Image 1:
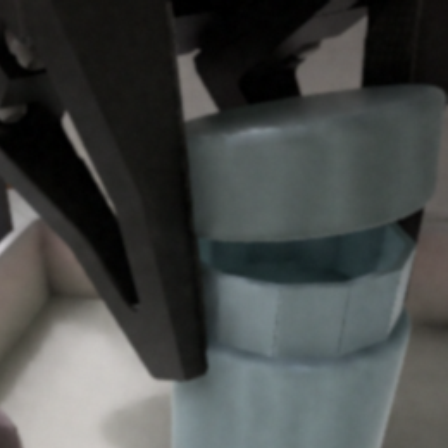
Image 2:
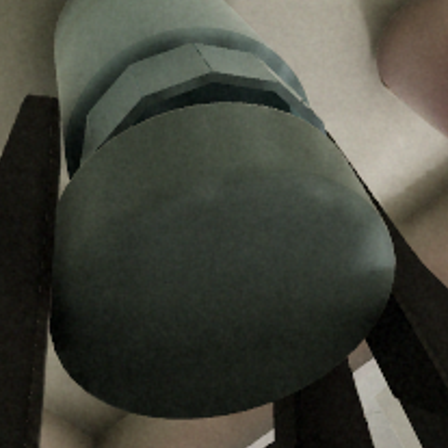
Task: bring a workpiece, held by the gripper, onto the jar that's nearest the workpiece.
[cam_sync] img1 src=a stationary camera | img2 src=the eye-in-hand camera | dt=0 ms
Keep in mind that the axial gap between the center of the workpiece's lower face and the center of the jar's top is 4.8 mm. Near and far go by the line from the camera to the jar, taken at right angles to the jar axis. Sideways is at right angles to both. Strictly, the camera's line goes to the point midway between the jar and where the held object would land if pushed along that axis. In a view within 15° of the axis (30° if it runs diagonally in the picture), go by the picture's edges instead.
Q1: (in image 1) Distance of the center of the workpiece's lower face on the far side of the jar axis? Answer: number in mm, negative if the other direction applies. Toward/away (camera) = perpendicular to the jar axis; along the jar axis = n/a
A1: 3.4
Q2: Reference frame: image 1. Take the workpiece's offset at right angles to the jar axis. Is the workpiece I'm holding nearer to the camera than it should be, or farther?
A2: It's farther than it should be.
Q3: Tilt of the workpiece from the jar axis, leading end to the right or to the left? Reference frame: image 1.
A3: Right
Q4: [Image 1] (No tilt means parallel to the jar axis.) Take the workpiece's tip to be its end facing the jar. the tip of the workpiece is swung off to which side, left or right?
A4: right
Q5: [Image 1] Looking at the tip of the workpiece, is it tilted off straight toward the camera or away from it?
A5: Toward
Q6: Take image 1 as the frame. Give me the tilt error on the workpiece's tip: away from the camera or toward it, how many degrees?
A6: Toward the camera, 6.4°
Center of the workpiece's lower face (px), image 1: [285, 206]
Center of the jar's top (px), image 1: [289, 239]
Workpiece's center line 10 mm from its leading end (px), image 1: [285, 147]
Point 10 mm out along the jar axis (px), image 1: [296, 183]
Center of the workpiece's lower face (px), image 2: [211, 231]
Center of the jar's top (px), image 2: [217, 193]
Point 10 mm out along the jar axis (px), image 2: [236, 230]
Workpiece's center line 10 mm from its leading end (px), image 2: [226, 282]
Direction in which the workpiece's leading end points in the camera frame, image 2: [-0.29, -0.60, 0.75]
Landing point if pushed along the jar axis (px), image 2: [203, 213]
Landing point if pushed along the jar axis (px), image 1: [282, 231]
